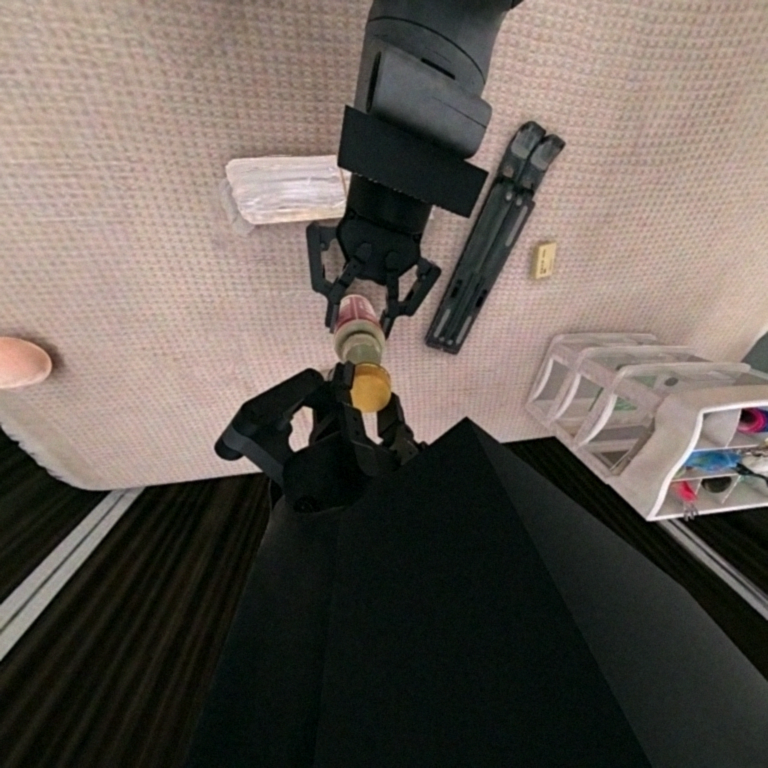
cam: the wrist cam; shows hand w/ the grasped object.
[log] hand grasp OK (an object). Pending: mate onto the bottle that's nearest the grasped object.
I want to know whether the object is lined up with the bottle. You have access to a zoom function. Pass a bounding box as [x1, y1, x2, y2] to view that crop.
[310, 320, 410, 420]
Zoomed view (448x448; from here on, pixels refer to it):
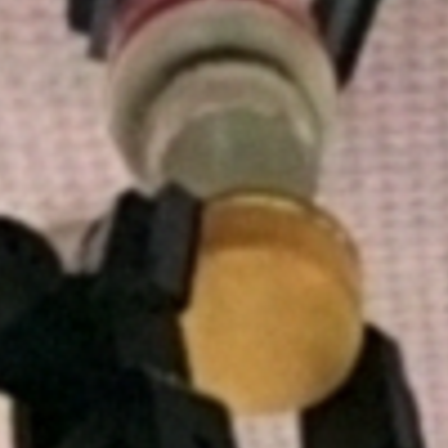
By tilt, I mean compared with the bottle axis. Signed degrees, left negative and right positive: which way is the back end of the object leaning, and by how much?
-10°
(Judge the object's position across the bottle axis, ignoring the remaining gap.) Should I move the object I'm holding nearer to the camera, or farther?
I should move it nearer.
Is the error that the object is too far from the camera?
Yes
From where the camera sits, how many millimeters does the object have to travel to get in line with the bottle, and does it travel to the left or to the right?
1.9 mm, to the left
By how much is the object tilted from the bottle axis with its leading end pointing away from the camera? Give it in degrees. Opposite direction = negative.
-5
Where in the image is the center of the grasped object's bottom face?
(259, 278)
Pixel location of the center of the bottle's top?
(234, 182)
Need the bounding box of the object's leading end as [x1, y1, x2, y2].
[153, 187, 364, 359]
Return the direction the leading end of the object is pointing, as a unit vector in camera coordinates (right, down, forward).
[0.03, -0.59, 0.80]
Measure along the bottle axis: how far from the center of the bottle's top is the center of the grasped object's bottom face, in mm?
19.6 mm
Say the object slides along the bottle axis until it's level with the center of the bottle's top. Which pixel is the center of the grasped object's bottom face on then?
(251, 230)
